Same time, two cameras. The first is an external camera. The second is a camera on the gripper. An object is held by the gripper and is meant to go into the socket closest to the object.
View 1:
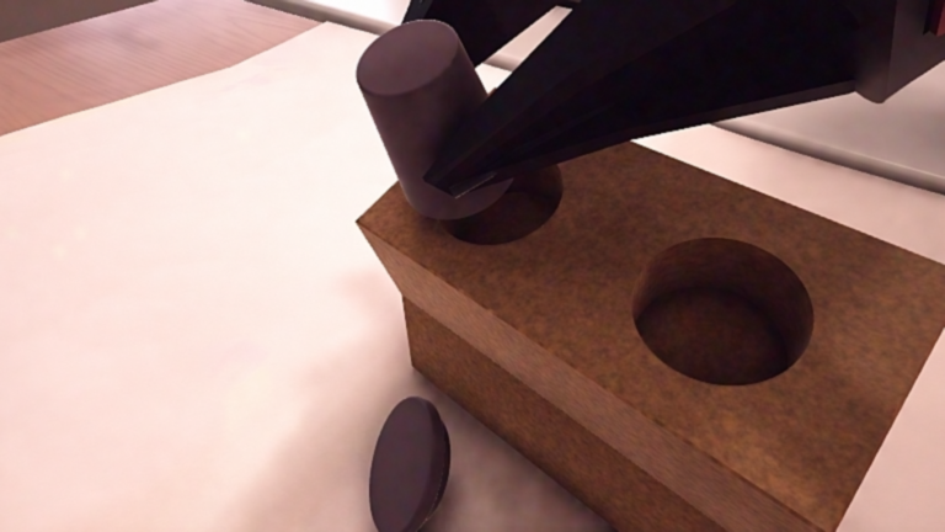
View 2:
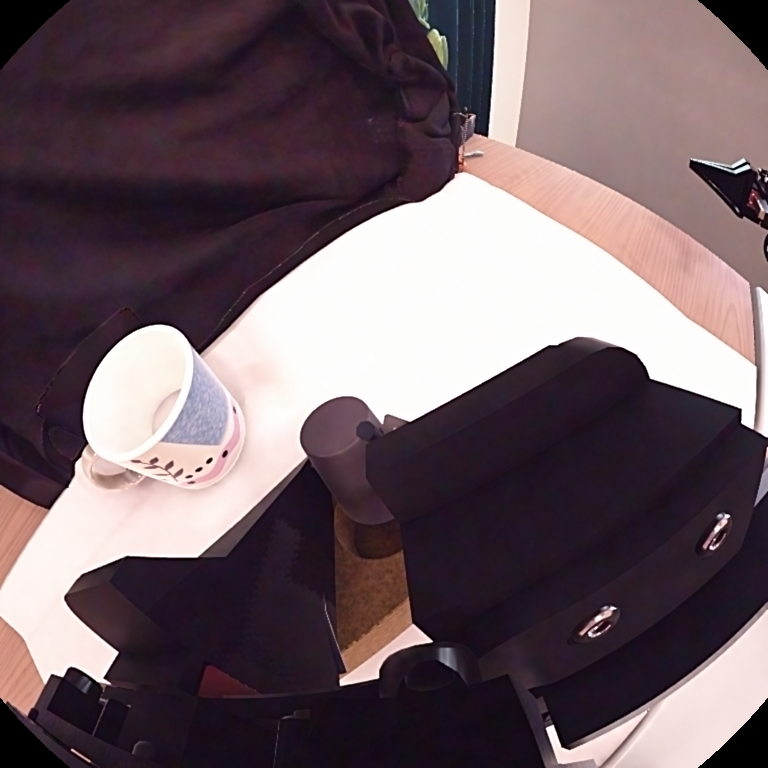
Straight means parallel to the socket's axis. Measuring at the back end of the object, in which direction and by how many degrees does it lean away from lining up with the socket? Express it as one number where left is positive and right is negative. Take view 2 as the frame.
+2°

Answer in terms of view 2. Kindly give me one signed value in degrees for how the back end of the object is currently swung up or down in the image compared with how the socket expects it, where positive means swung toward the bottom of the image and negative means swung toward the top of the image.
-4°

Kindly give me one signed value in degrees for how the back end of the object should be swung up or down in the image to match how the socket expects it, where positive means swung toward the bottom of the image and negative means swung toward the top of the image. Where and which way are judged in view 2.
+4°

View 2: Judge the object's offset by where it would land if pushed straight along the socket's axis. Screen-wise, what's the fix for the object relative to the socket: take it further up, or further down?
Take it further down on the screen.

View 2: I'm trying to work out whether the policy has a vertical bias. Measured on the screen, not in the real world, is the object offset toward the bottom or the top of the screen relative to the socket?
Top

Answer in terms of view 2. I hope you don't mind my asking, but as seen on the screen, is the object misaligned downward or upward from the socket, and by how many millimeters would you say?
Upward, 7.6 mm

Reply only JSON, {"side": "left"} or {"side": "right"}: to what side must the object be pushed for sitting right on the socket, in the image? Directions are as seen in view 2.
{"side": "left"}

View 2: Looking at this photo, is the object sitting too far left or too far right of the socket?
It's sitting too far right.
